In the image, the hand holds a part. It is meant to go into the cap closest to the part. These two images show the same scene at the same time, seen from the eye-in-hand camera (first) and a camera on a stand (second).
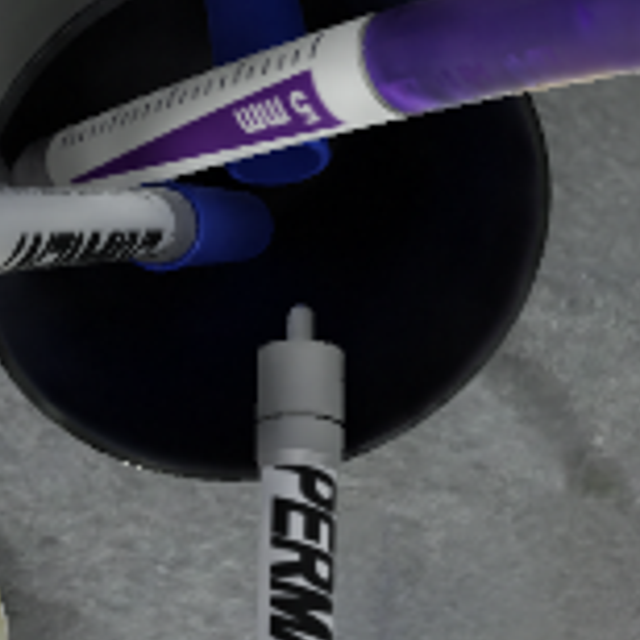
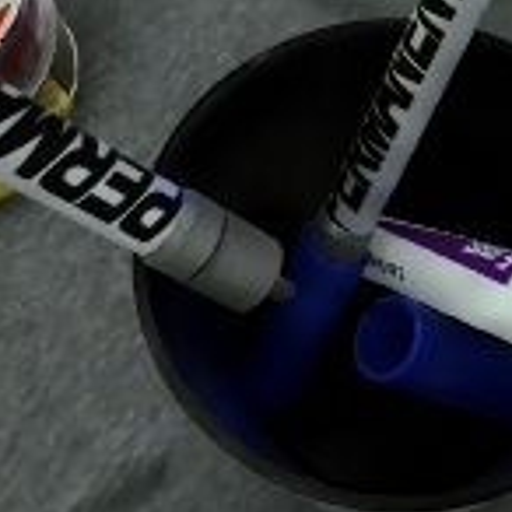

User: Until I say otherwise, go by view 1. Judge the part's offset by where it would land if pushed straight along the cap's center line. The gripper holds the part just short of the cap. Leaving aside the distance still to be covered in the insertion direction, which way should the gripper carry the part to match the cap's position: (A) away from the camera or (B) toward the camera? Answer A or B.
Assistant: A

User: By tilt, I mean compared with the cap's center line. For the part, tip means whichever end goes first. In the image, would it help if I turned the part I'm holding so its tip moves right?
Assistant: No
